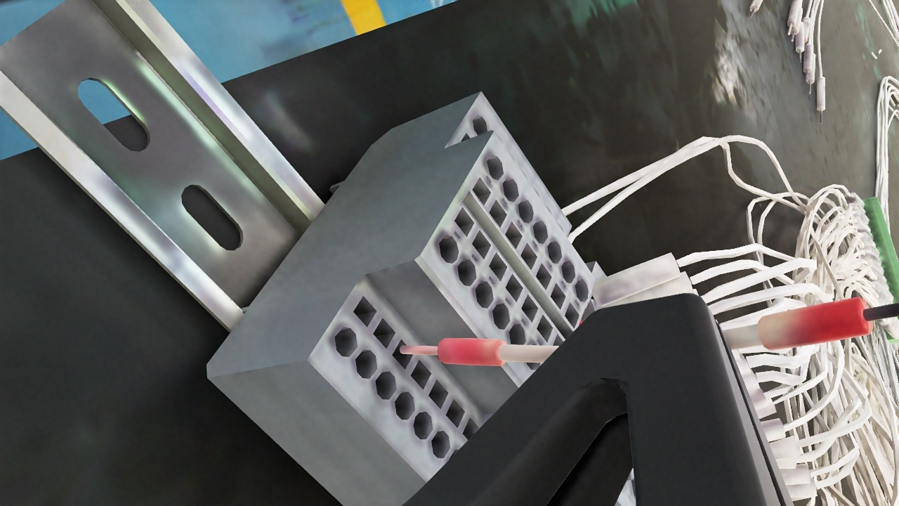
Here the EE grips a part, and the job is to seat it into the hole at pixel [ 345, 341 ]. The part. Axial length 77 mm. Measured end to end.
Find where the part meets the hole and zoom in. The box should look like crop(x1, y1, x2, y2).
crop(310, 206, 610, 506)
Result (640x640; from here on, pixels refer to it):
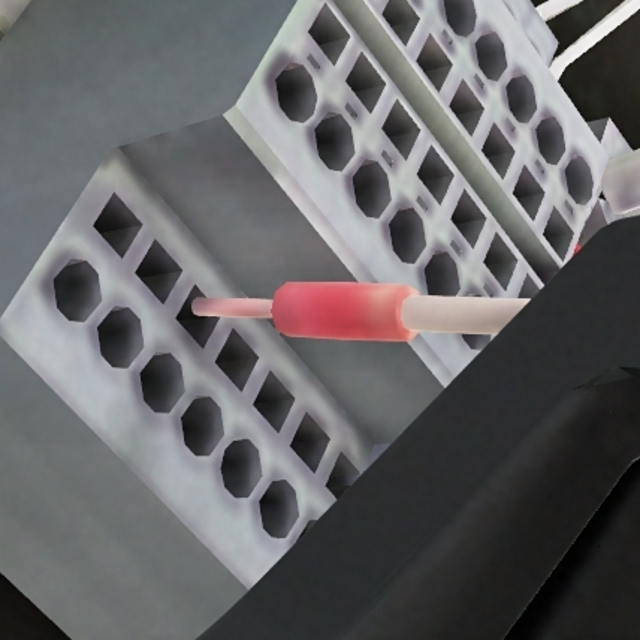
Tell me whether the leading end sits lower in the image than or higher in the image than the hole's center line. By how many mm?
3.0 mm lower
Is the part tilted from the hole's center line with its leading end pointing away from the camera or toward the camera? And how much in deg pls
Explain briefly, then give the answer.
Leading end at (196, 307)
30 mm back along its center line: (520, 273)
If it were straight, that would be at (528, 244)
The difference has a component of 13.0 px toward the camera
At about 8.93 px/mm, that's 13.0 / 8.93 = 1.5 mm
Its tail end leans asin(1.5 / 30) = 3° that way, so its leading end points away from the camera
So: 3 degrees away
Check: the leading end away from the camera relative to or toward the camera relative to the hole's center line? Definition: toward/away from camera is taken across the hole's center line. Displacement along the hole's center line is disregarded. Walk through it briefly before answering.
Leading end at (196, 307), hole at (76, 289)
Gap along the axis ≈ 1.6 mm
Pushed straight in, it lands at (181, 310)
Its miss has a component of 99.5 px away from the camera
Scale that way ≈ 10.1 px/mm
Offset = 99.5 / 10.1 = 9.9 mm
So: away
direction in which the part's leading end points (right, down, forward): [-0.71, 0.16, 0.68]
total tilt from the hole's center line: 4 degrees
